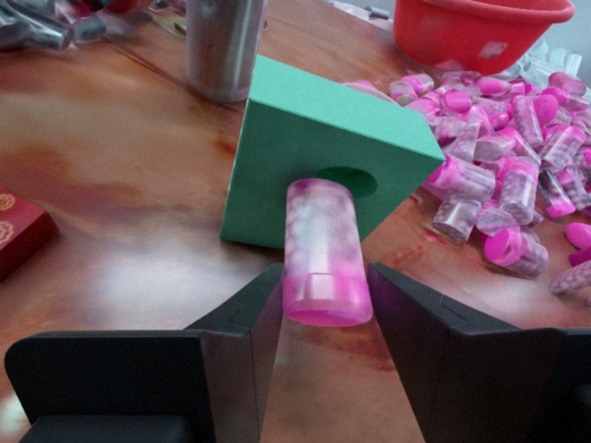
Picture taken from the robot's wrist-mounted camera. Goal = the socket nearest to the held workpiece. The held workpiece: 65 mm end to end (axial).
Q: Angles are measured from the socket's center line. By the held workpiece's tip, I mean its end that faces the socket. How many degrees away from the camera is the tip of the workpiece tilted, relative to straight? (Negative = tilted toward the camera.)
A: -2°
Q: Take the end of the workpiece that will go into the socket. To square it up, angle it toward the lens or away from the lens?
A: Away from the lens
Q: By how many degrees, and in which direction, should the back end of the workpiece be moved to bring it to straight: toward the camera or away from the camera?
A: 2°, toward the camera
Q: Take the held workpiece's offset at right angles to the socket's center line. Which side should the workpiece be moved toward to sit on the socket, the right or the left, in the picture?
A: right
